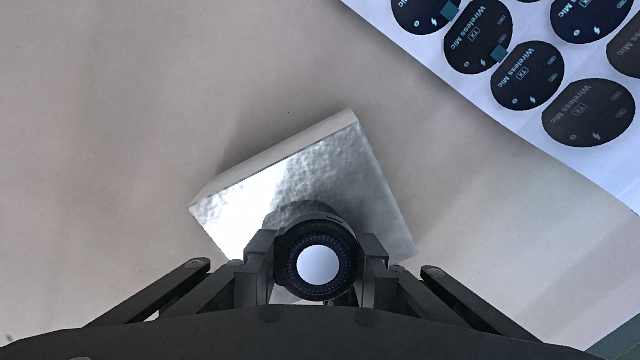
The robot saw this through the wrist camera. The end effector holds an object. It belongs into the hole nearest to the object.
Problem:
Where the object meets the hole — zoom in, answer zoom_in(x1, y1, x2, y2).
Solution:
zoom_in(210, 130, 420, 340)
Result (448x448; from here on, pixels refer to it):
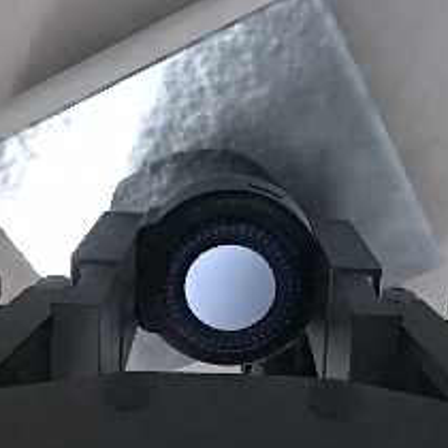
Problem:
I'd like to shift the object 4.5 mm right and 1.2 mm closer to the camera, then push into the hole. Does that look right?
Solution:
Not yet. That move goes the wrong way. Swing the object's rear end 15 deg farther from the camera, pivoting on its leading end. Move the object 4.5 mm left and 1.2 mm closer to the camera. Then guide it straight in.
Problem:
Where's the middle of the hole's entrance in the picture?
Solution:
(200, 226)
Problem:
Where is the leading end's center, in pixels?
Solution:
(224, 255)
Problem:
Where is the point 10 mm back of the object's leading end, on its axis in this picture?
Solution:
(224, 281)
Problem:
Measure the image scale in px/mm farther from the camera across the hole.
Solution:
4.6
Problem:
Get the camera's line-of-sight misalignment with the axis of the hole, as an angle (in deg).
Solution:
35 deg
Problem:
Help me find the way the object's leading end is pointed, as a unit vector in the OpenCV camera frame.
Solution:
[-0.01, -0.15, 0.99]
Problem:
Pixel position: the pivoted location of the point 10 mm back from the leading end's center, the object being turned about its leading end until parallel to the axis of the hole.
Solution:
(223, 296)
